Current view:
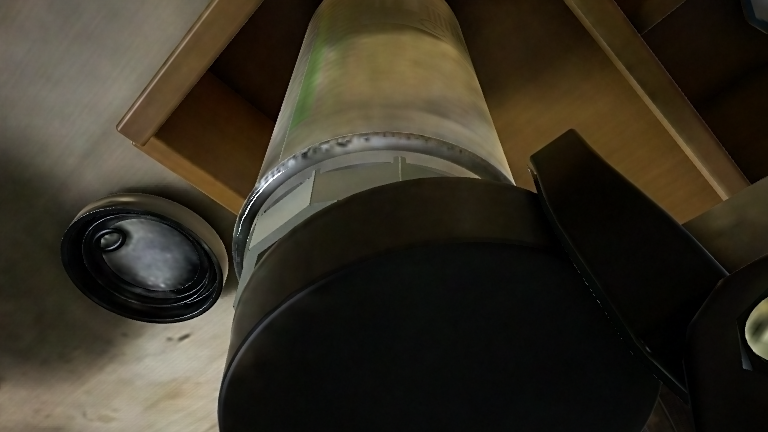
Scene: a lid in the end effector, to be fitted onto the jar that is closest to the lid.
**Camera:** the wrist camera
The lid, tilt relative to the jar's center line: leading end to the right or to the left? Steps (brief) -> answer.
Leading end at [428, 345]
10 mm back along its center line: [442, 408]
If it were straight, that would be at [434, 413]
The difference has a component of 8.3 px to the right
At about 8.66 px/mm, that's 8.3 / 8.66 = 1.0 mm
Its back end leans asin(1.0 / 10) = 6° that way, so its leading end points to the left
Final answer: left
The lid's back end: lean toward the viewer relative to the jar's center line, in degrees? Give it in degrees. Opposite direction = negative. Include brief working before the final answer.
If it were straight, the lid would be seen about 51° from end-on
It's seen about 46° from end-on
Its back end leans 51 - 46 = 5° toward the viewer, so its leading end points away from the viewer
Final answer: 5
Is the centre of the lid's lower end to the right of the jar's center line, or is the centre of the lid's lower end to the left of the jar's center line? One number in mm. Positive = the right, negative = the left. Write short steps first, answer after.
Leading end at [428, 345], jar at [386, 315]
Gap along the axis ≈ 8.1 mm
Pushed straight on, it lands at [425, 300]
Its miss has a component of 39.6 px to the right
Scale that way ≈ 6.92 px/mm
Offset = 39.6 / 6.92 = 5.7 mm
Final answer: 5.7
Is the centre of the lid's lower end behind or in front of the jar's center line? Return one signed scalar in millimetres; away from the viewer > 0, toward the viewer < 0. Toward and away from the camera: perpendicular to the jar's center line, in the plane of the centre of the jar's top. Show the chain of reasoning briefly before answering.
Leading end at [428, 345], jar at [386, 315]
Gap along the axis ≈ 8.1 mm
Pushed straight on, it lands at [425, 300]
Its miss has a component of 13.5 px toward the viewer
Scale that way ≈ 4.8 px/mm
Offset = 13.5 / 4.8 = 2.8 mm
Final answer: -2.8
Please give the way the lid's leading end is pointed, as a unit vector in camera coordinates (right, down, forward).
[-0.09, -0.52, 0.85]
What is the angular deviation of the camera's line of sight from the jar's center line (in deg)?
48°
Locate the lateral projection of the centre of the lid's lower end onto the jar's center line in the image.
[386, 360]
